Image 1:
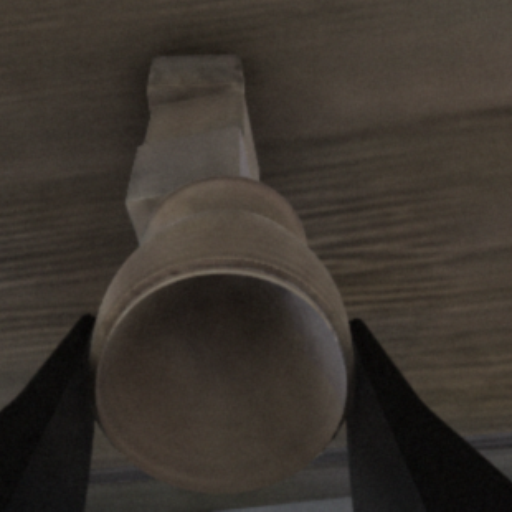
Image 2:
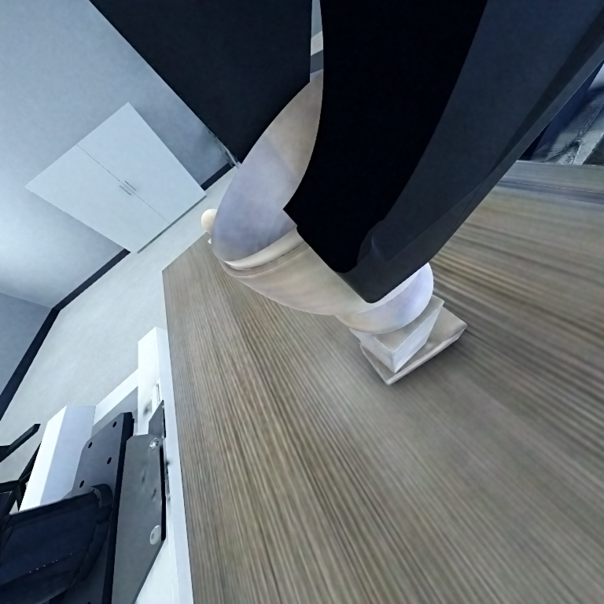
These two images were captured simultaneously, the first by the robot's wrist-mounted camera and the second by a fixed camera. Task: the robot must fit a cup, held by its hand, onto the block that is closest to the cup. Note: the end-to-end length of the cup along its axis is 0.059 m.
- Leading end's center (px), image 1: (222, 253)
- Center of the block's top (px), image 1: (195, 240)
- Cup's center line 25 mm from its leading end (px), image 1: (221, 300)
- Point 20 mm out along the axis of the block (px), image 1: (190, 291)
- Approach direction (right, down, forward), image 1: [0.01, -0.56, 0.83]
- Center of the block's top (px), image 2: (386, 305)
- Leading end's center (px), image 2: (373, 287)
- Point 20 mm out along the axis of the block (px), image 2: (385, 277)
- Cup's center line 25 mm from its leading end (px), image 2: (351, 256)
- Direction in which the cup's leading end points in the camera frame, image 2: [0.59, 0.34, 0.73]
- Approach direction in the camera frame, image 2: [0.39, 0.48, 0.78]
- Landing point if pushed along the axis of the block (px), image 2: (374, 294)
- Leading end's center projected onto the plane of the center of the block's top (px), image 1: (223, 238)
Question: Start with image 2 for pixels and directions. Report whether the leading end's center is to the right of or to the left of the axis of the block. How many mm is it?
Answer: 4 mm left
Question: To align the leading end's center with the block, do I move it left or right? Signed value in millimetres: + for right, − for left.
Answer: 4
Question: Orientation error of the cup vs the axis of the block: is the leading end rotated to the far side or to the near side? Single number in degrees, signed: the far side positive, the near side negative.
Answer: 7.1
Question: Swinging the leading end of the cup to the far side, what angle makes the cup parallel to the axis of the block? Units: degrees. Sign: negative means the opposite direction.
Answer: -7.1
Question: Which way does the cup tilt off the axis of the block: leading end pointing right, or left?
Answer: Right
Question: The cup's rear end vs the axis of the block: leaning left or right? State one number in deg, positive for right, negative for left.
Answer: -12.1
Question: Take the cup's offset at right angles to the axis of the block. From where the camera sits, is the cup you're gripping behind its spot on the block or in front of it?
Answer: Behind
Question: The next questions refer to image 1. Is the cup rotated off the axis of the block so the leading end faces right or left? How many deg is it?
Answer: 0.0°
